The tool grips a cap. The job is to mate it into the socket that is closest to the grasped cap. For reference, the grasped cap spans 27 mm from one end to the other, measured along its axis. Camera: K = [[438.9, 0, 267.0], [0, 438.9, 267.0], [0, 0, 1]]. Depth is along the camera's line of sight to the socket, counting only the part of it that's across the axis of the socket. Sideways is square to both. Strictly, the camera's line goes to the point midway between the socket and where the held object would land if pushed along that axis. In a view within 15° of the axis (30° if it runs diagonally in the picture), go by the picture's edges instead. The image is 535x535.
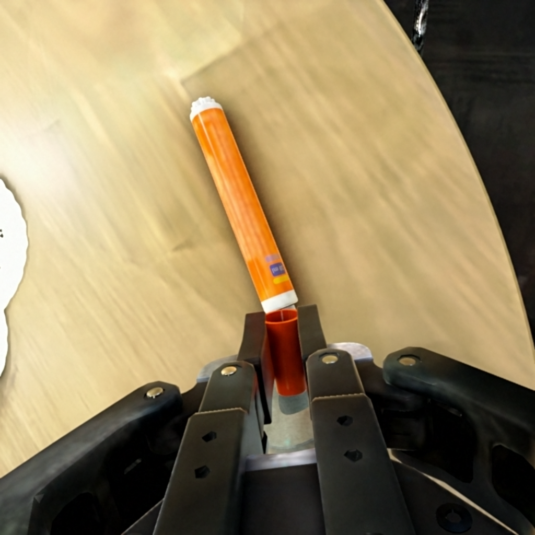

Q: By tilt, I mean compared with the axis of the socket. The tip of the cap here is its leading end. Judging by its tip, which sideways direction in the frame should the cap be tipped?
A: Right
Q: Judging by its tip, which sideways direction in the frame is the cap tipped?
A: Left
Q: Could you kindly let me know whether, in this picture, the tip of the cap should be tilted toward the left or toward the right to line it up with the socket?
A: The tip should be tilted toward the right.
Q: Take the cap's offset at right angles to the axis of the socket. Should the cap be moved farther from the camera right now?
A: Yes
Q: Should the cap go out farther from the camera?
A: Yes
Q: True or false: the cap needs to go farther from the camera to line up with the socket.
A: True
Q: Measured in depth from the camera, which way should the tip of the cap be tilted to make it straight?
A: Away from the camera
